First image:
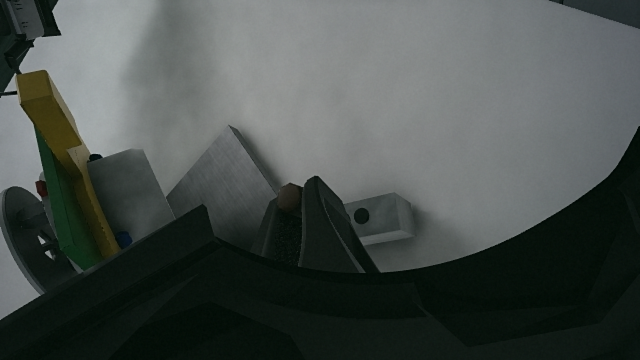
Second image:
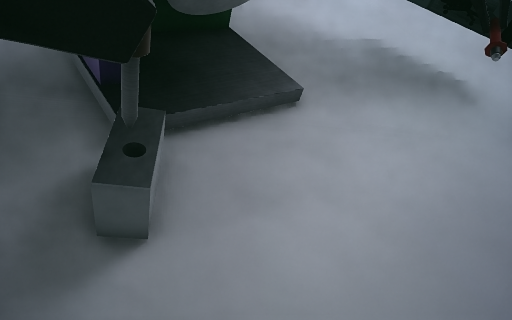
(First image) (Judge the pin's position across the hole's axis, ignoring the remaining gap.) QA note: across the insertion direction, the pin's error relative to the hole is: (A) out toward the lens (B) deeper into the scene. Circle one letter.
B

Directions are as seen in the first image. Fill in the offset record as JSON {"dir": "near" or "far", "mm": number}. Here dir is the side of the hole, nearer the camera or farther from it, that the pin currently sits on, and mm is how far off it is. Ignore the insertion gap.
{"dir": "far", "mm": 2.6}

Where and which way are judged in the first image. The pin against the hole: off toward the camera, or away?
away

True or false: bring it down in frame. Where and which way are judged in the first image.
False

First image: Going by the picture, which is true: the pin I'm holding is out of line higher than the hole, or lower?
lower

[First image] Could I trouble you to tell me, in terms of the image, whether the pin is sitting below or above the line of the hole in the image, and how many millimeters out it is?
Below, 4.5 mm
